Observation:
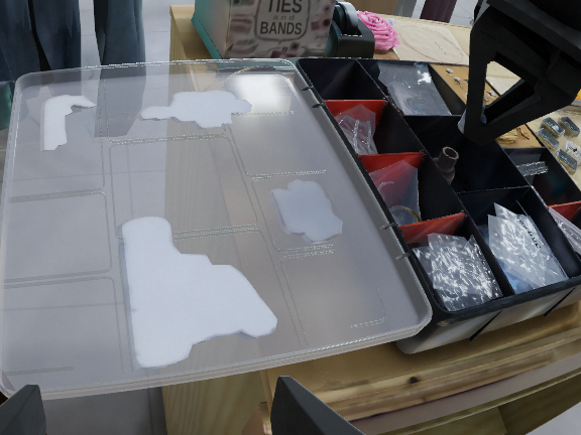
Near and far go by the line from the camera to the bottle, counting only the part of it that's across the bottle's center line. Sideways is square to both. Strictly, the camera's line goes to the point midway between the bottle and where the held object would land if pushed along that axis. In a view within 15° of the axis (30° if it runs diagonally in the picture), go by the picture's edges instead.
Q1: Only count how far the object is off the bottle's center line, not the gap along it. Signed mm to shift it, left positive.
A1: 3.8 mm

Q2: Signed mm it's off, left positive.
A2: -3.8 mm

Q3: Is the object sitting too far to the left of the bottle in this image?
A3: No
